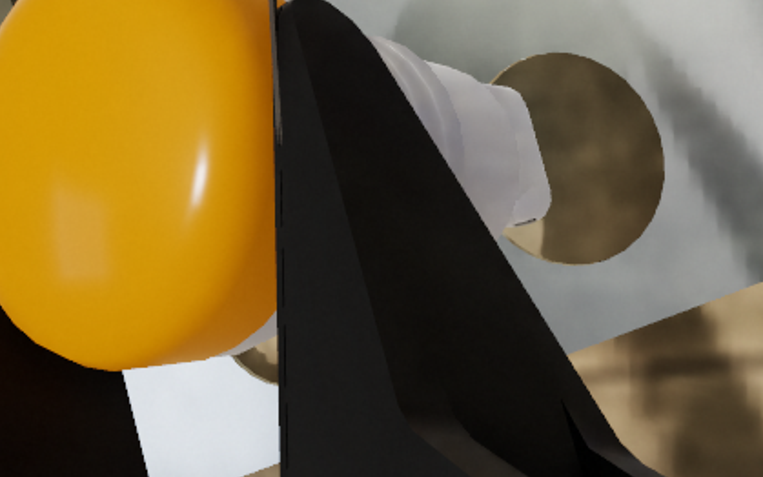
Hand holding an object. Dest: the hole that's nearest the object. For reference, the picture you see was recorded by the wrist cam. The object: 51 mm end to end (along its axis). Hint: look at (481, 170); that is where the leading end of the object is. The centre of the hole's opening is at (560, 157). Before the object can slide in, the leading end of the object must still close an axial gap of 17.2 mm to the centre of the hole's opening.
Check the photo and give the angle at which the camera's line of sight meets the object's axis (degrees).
31
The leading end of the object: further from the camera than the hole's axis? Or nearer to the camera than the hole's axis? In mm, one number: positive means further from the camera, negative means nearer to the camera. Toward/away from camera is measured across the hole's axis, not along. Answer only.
0.2
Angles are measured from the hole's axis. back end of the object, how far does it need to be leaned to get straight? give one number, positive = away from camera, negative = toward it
-2°
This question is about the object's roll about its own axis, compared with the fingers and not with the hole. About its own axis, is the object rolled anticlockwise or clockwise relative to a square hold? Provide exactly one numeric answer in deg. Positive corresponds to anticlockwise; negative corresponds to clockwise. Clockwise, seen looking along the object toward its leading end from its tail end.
-11
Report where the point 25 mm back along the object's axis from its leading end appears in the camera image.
(313, 159)
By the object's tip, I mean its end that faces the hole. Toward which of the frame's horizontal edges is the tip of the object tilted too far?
Toward the bottom edge
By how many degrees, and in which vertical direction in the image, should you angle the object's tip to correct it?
8° up
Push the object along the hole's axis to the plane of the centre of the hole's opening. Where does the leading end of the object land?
(557, 154)
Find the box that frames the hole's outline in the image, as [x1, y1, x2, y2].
[467, 52, 664, 266]
